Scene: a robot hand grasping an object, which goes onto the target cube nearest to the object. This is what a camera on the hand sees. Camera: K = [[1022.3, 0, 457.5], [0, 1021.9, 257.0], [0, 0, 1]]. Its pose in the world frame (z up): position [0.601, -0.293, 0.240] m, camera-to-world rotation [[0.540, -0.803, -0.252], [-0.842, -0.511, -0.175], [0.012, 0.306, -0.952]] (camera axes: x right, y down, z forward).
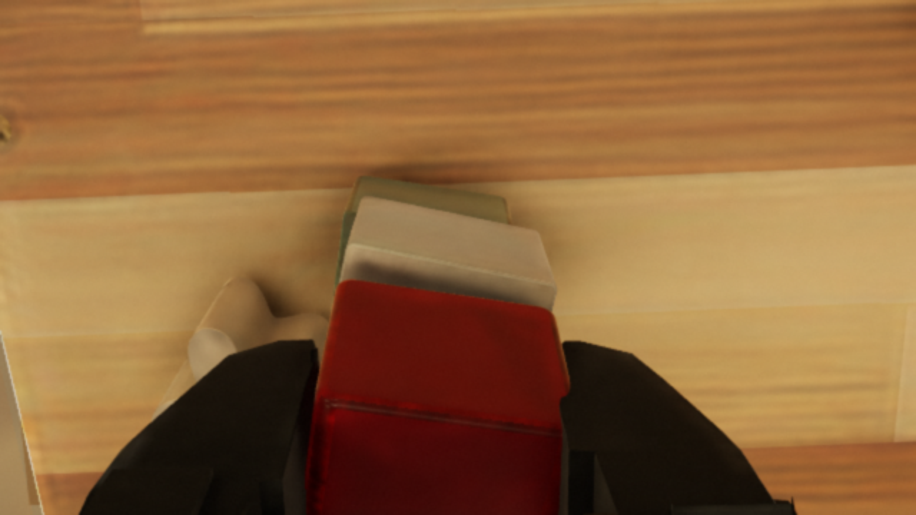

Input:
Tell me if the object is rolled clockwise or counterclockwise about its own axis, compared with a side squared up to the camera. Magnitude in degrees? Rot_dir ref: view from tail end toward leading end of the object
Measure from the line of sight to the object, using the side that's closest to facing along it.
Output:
clockwise, 7.9°
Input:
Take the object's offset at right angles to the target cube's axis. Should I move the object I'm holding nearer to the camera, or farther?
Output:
I should move it nearer.
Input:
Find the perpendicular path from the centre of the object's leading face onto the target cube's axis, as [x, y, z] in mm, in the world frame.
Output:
[1.6, 0.9, 0.0]
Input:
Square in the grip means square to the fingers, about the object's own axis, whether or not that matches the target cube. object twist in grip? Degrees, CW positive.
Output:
+10.3°
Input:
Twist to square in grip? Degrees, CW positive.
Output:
-10.3°
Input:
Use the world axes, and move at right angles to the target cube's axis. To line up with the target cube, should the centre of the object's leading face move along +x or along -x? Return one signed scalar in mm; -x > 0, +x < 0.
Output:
-1.6
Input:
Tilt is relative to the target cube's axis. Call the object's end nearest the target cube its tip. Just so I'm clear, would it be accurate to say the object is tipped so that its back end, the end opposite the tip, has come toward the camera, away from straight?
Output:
No
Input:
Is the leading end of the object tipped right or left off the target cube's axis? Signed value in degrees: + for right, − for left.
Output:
-0.4
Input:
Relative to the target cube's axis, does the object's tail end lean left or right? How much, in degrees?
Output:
right, 0.4°
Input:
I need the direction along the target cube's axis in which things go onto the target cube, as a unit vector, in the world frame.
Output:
[0.00, 0.00, -1.00]
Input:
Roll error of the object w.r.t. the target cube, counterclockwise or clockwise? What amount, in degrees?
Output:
counterclockwise, 2.8°
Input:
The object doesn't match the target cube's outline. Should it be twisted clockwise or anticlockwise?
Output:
clockwise
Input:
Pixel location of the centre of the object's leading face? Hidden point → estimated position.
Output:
x=430, y=384
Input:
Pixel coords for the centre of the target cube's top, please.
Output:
x=431, y=359
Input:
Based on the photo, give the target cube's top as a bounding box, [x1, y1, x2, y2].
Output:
[308, 241, 561, 469]
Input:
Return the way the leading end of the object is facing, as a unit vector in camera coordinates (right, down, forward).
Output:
[-0.01, -0.43, 0.90]
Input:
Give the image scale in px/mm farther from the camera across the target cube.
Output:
6.5
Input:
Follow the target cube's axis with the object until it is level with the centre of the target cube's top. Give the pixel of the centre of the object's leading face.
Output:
x=431, y=371
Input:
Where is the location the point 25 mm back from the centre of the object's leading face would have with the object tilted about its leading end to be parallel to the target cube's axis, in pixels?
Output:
x=427, y=476
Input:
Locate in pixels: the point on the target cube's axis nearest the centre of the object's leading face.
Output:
x=431, y=372
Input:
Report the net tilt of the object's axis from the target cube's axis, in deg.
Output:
7.8°
